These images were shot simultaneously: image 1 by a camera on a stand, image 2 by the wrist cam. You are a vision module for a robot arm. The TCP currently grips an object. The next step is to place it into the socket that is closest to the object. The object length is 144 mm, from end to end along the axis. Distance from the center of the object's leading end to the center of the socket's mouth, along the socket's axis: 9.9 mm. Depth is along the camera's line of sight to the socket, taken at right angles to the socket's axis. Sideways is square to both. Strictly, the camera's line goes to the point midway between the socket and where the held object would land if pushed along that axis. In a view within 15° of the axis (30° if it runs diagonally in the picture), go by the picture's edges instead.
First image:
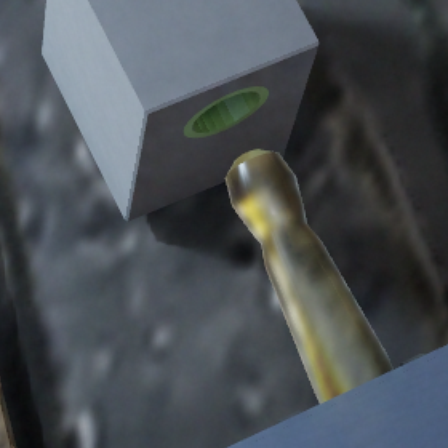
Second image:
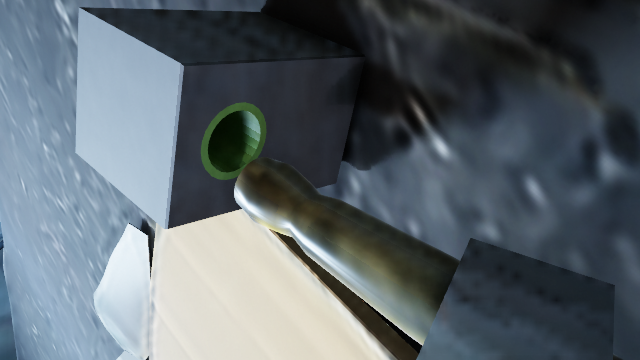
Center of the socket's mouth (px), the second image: (235, 142)
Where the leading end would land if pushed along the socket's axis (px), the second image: (212, 153)
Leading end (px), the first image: (247, 155)
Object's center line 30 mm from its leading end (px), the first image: (325, 325)
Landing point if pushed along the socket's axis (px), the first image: (220, 103)
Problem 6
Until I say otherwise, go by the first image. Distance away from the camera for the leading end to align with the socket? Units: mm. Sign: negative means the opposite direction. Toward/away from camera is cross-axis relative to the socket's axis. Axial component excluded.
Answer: 5.0
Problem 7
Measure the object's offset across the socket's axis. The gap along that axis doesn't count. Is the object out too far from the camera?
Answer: No
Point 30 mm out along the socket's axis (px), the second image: (355, 217)
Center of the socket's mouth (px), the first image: (226, 112)
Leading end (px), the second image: (247, 177)
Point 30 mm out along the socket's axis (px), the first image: (309, 271)
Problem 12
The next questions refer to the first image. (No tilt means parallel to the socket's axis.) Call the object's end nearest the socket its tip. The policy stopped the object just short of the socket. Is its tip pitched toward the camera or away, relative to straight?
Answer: Its tip is pitched toward the camera.
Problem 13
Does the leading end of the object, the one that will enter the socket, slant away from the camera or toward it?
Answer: toward
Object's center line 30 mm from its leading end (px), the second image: (388, 270)
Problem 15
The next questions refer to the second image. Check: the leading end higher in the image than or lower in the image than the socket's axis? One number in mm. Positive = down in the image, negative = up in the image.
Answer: 3.9
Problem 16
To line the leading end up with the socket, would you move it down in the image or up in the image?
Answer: Up
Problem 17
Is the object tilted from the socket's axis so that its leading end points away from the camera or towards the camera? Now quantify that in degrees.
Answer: Towards, 4 deg
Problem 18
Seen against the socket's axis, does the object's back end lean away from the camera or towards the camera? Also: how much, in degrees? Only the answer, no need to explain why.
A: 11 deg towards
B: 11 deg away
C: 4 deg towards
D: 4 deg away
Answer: D
